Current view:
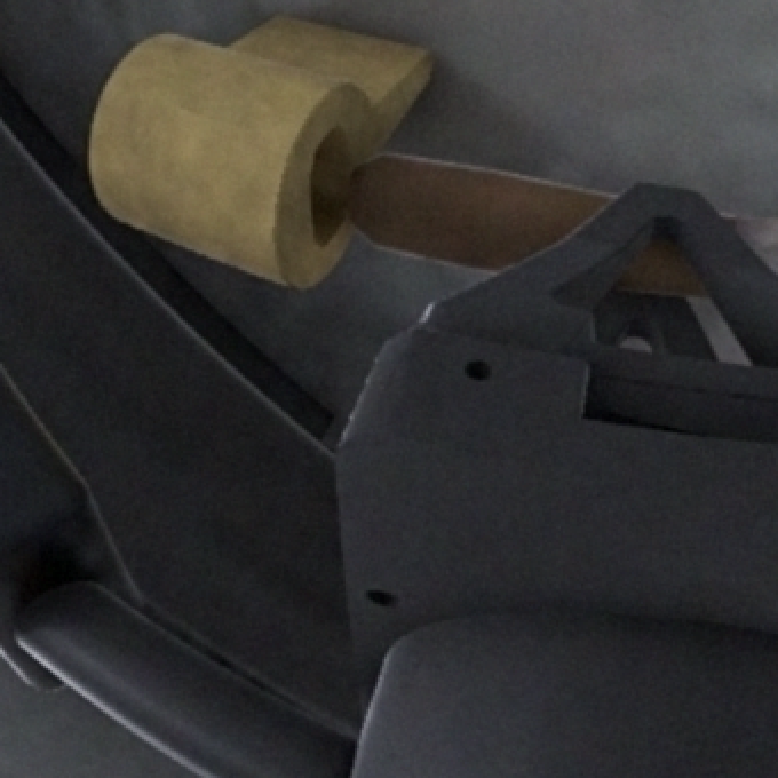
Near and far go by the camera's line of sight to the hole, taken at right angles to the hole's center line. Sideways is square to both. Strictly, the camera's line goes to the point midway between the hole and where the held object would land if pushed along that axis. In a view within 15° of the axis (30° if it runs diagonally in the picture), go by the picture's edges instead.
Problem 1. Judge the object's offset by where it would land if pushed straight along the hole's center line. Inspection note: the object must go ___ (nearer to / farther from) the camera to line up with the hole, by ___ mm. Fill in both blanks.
Nearer to, 12.2 mm
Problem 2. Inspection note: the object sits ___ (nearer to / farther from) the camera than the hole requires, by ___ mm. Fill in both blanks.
Farther from, 12.2 mm
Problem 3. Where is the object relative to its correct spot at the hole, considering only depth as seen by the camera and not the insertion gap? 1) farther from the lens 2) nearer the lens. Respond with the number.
1
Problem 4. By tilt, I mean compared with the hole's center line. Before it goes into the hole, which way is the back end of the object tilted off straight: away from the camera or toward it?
The back end is tilted 4° away from the camera.
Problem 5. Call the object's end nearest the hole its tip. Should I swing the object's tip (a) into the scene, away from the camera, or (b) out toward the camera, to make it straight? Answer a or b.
a
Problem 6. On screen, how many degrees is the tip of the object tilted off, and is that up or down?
4°, down
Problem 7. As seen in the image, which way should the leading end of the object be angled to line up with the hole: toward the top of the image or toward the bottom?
top
